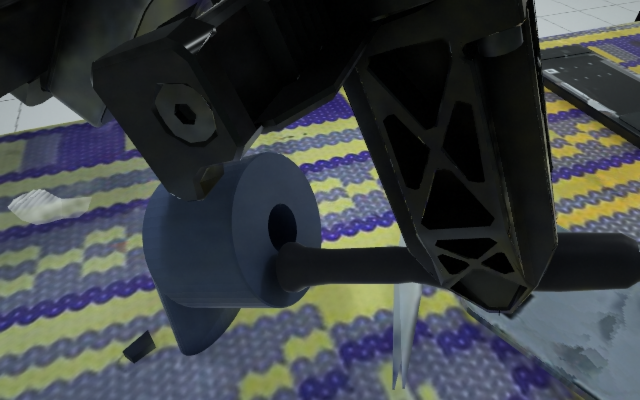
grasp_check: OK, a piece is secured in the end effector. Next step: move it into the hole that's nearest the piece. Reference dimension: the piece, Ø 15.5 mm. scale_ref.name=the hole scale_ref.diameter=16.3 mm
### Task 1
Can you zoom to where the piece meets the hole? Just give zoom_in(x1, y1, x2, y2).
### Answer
zoom_in(260, 130, 500, 370)
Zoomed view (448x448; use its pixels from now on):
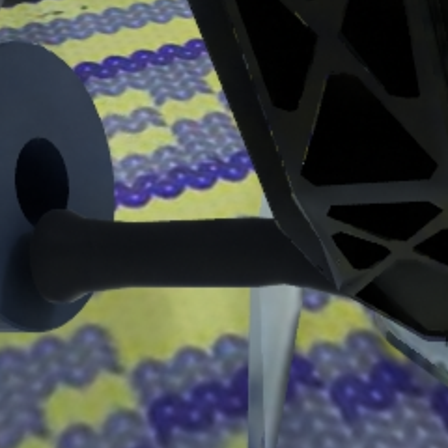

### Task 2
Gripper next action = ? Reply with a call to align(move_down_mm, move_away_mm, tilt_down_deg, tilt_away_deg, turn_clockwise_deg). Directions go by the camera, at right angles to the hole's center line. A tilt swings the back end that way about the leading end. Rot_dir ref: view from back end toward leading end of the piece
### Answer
align(-12.5, 3.0, -1, -2, 0)

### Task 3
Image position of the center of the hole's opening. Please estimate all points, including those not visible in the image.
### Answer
(43, 183)

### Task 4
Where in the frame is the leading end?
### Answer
(52, 256)

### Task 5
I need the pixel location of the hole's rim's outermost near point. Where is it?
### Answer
(14, 183)

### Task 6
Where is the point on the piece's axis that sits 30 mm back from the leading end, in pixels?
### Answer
(218, 252)

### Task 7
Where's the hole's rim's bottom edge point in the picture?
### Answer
(46, 230)

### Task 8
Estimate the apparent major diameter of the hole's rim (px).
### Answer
94 px

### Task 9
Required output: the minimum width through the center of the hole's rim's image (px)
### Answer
54 px

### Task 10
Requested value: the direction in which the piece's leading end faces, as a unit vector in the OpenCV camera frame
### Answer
[-0.88, 0.09, 0.47]

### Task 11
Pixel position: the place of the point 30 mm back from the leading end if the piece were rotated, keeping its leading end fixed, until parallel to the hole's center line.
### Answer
(215, 247)
